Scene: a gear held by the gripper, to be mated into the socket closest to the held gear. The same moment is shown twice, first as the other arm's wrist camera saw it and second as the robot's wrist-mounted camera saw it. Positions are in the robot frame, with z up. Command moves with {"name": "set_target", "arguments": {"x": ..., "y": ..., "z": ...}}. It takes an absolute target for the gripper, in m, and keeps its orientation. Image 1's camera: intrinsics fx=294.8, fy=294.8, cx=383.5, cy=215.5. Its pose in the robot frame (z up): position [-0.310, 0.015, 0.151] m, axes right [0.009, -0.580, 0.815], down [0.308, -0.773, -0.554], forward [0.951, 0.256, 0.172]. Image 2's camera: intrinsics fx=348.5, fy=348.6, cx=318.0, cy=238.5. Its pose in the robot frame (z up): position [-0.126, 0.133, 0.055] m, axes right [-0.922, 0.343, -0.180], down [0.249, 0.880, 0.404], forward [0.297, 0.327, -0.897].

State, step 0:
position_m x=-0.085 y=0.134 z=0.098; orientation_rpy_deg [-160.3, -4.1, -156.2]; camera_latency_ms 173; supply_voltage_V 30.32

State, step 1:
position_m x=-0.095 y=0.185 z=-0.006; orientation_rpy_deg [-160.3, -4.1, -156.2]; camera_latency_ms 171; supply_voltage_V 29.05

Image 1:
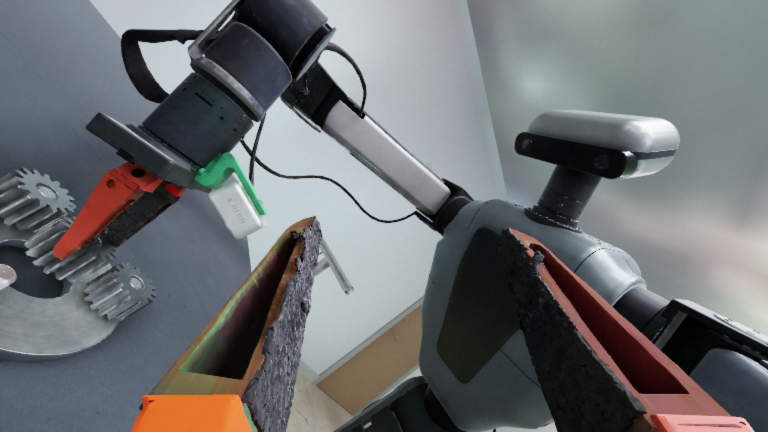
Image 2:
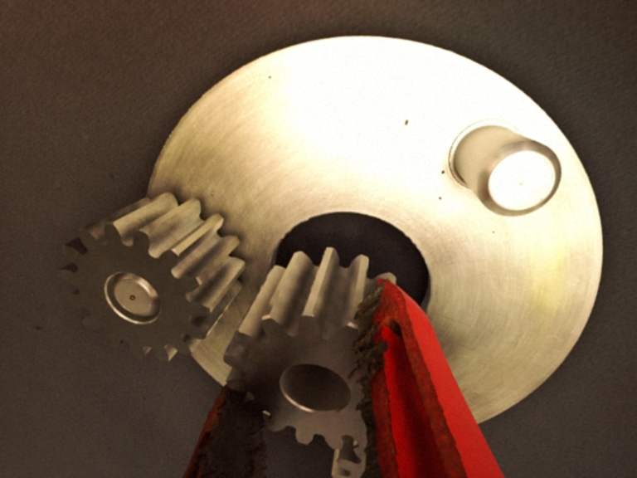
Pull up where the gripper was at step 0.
x=-0.085 y=0.134 z=0.098
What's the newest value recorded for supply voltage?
29.05 V
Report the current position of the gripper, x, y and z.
x=-0.095 y=0.185 z=-0.006
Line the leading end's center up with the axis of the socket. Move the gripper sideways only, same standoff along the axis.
{"name": "set_target", "arguments": {"x": -0.097, "y": 0.186, "z": -0.006}}
